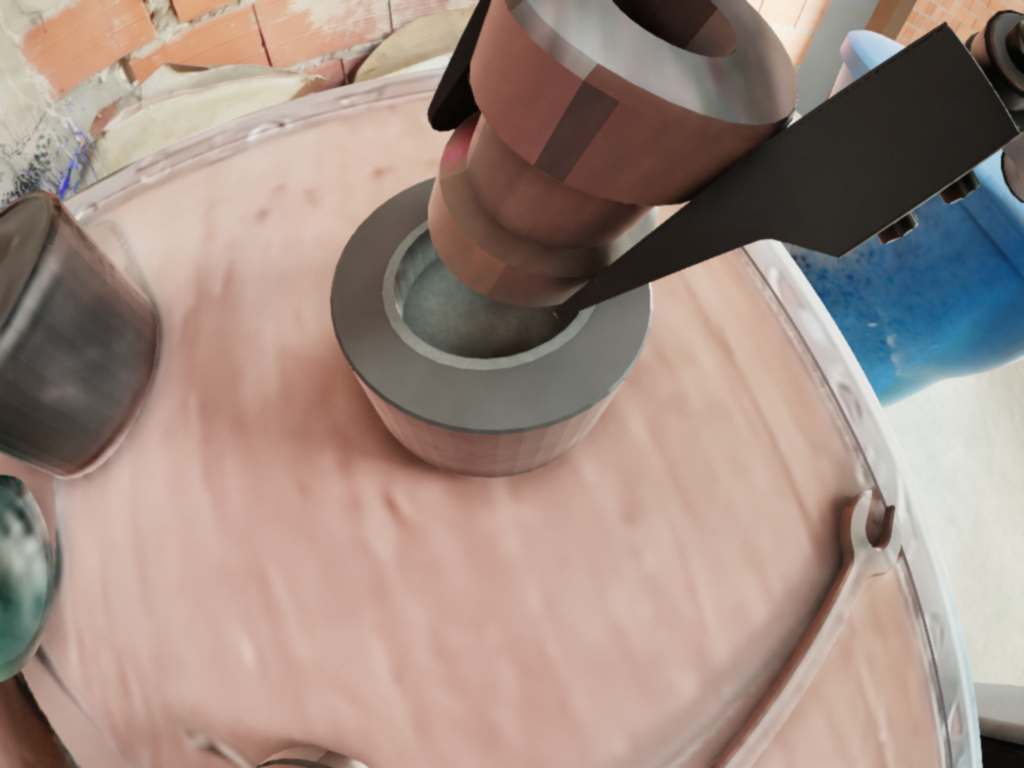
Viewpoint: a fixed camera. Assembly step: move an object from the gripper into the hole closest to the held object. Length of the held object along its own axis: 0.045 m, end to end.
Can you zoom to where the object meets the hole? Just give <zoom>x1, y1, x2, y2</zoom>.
<zoom>260, 0, 840, 580</zoom>
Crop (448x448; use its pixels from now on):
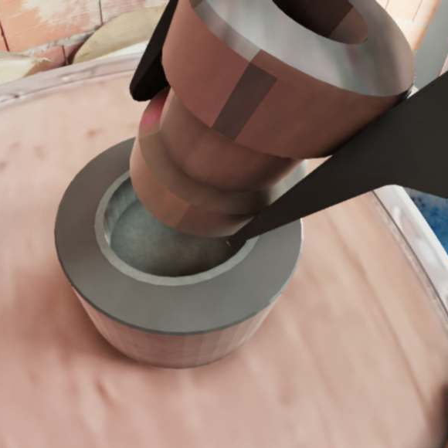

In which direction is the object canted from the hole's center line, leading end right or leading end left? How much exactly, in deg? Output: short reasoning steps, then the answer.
Leading end at [207, 168]
30 mm back along its center line: [258, 75]
If it were straight, that would be at [223, 46]
The difference has a component of 35.4 px right
At about 6.43 px/mm, that's 35.4 / 6.43 = 5.5 mm
Its tail end leans asin(5.5 / 30) = 11° that way, so its leading end points left
So: 11° left

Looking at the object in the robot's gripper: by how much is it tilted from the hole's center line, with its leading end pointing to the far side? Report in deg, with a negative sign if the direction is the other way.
13

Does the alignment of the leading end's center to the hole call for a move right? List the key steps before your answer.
Leading end at [207, 168], hole at [179, 211]
Gap along the axis ≈ 10.8 mm
Pushed straight in, it lands at [203, 198]
Its miss has a component of 23.1 px right
Scale that way ≈ 4.17 px/mm
Offset = 23.1 / 4.17 = 5.5 mm
So: no

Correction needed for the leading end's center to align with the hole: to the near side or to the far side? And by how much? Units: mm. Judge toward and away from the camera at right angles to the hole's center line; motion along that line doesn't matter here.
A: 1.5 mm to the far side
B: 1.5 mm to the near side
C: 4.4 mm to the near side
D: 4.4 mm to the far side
C
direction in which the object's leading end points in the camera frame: [-0.22, 0.17, 0.96]
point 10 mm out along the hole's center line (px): [180, 183]
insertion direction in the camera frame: [-0.06, 0.40, 0.92]
